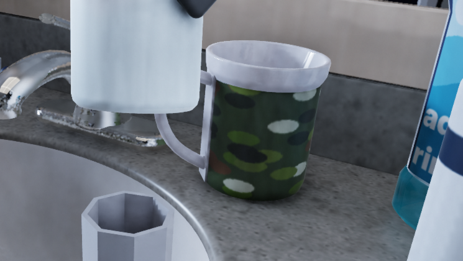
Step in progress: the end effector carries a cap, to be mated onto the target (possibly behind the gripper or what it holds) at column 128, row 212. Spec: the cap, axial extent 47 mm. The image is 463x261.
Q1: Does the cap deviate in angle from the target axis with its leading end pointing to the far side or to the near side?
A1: near side

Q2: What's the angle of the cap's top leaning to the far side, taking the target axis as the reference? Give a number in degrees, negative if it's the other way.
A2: 13
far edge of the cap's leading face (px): (135, 101)
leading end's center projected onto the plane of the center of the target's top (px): (133, 216)

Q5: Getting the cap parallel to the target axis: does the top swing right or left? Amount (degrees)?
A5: 0°
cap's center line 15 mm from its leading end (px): (137, 42)
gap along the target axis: 30.2 mm

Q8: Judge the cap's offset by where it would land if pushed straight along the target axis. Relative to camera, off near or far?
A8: Near
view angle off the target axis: 60°
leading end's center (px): (135, 107)
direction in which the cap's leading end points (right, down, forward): [-0.05, 0.97, 0.23]
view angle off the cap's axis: 84°
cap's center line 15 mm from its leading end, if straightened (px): (137, 43)
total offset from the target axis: 2.7 mm
